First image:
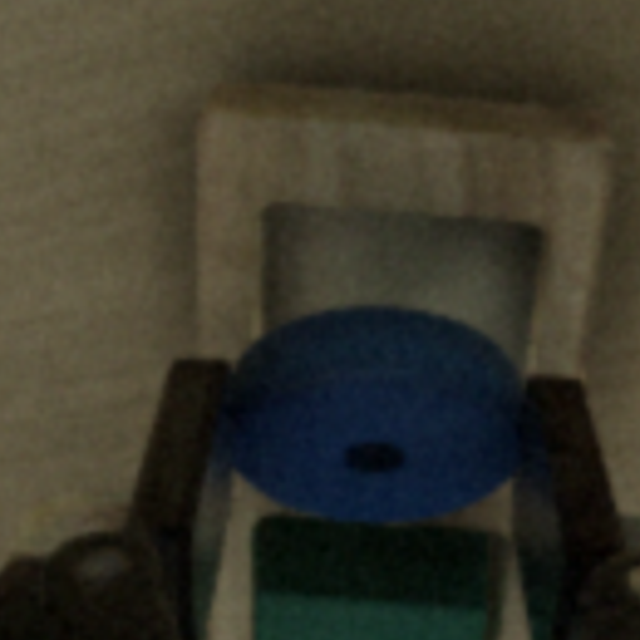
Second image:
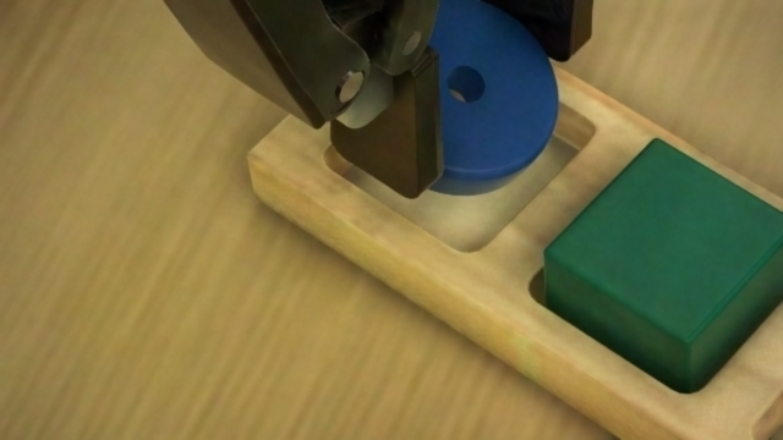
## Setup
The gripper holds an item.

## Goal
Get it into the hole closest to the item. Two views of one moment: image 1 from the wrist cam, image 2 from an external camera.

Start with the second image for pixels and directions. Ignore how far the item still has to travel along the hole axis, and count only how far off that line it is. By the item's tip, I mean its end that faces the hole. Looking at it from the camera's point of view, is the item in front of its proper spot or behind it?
front
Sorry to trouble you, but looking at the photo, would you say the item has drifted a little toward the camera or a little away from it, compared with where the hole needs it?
toward
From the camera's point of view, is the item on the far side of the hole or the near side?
The near side
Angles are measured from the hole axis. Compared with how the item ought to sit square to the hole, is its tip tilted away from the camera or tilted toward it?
Away from the camera
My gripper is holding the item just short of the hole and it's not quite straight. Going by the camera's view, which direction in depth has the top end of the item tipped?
Toward the camera
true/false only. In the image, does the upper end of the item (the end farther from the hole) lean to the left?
false
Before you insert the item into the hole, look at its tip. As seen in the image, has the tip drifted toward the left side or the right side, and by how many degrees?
The left side, 21 degrees
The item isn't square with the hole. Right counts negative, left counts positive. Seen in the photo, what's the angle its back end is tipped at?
-21°
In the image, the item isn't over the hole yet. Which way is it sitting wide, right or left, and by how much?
Left, 1.3 mm
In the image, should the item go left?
No
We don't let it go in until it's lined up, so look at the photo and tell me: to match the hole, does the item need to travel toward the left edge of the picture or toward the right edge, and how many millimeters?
Toward the right edge, 1.3 mm
